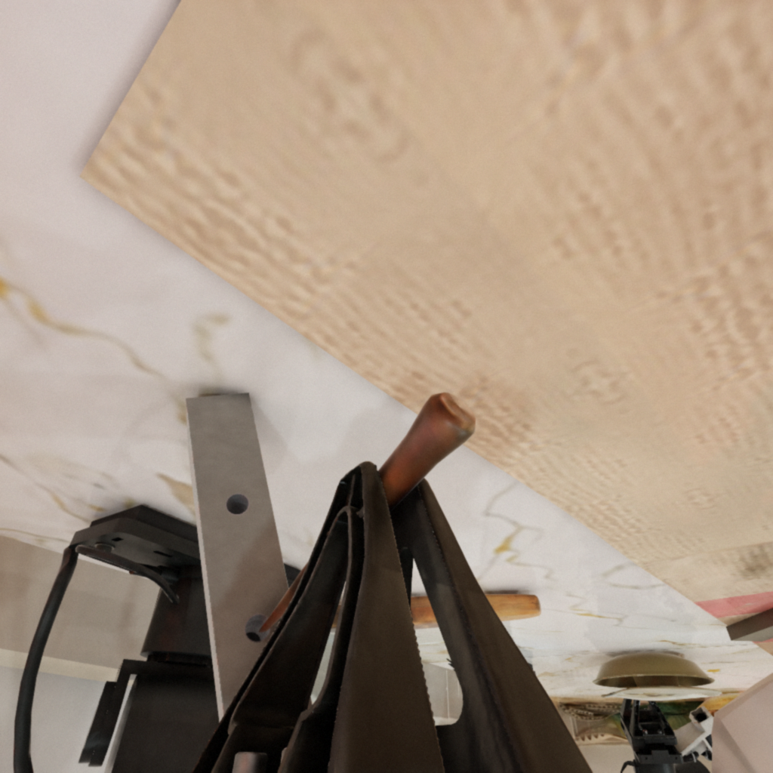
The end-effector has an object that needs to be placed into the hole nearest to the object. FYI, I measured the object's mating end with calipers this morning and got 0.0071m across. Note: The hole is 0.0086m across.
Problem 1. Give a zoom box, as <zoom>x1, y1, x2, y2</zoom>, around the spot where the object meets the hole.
<zoom>200, 580, 300, 680</zoom>
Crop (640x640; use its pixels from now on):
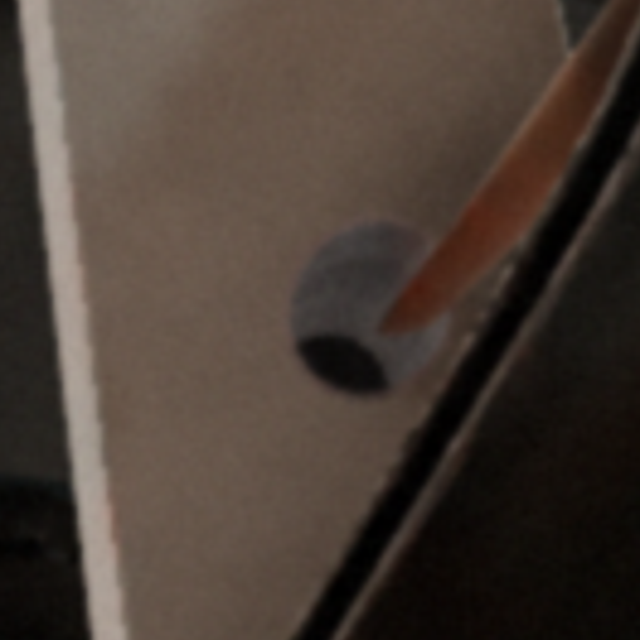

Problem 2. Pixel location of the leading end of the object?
[402, 328]

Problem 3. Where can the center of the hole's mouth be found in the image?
[371, 306]

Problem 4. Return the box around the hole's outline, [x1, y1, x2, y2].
[290, 222, 451, 393]

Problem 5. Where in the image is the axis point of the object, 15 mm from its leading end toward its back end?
[530, 184]

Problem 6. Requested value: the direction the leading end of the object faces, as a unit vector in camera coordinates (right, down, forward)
[-0.56, 0.72, 0.41]

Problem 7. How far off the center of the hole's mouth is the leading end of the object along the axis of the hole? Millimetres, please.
Hard to tell from nearly end-on: about 0 to 14 mm. A look from the side would help.

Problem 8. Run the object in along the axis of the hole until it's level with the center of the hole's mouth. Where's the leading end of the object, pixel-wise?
[395, 339]

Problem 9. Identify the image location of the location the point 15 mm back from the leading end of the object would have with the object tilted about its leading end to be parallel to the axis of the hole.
[432, 274]

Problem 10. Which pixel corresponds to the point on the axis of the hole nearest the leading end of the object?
[377, 295]

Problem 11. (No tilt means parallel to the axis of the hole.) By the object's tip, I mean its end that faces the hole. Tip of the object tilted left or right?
Left

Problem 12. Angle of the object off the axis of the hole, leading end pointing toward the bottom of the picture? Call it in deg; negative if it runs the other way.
19

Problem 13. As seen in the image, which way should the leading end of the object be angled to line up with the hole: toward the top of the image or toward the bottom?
top

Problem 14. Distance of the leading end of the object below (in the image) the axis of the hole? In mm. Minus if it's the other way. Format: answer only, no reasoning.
1.6
